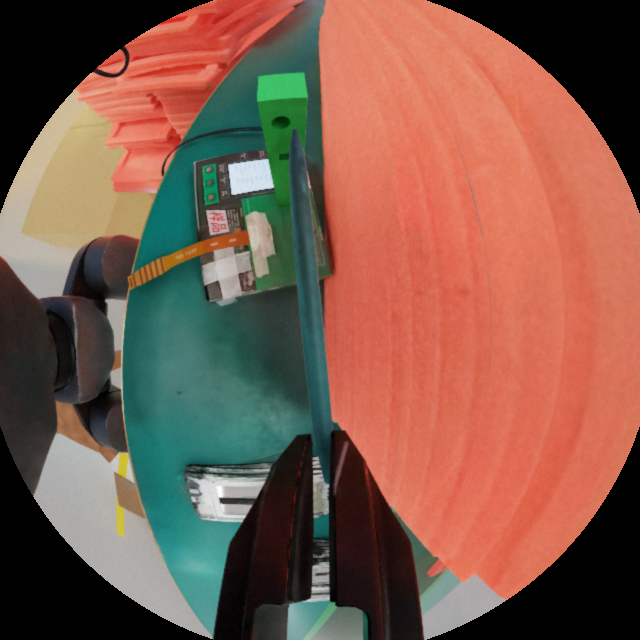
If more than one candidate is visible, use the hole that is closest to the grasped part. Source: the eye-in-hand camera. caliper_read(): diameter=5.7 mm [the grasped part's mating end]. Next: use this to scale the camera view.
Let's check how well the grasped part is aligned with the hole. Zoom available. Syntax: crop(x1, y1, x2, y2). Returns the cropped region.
crop(240, 110, 340, 210)
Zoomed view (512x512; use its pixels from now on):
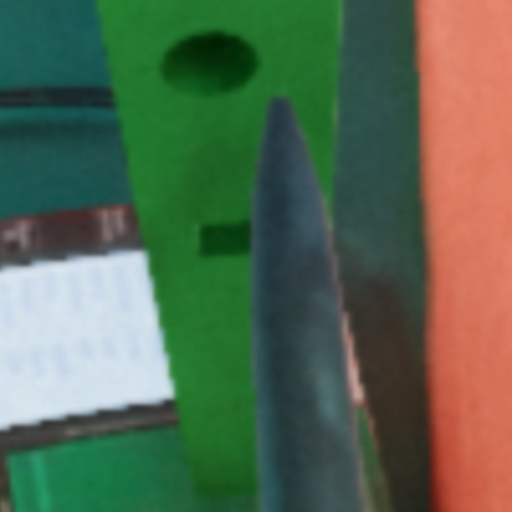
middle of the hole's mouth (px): (209, 65)
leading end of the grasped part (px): (279, 102)
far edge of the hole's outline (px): (212, 96)
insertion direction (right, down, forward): [-0.10, -0.99, -0.05]
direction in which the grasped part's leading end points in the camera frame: [-0.10, -0.99, 0.03]
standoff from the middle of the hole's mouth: 6.4 mm
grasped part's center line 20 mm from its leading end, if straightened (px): (295, 282)
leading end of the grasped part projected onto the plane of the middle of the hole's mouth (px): (275, 53)

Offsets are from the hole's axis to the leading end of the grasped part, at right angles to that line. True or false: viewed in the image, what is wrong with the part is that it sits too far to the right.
True

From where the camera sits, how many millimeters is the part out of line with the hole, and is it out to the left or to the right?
5.5 mm, to the right

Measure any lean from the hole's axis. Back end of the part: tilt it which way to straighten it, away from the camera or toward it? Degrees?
Away from the camera, 5°
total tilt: 5°
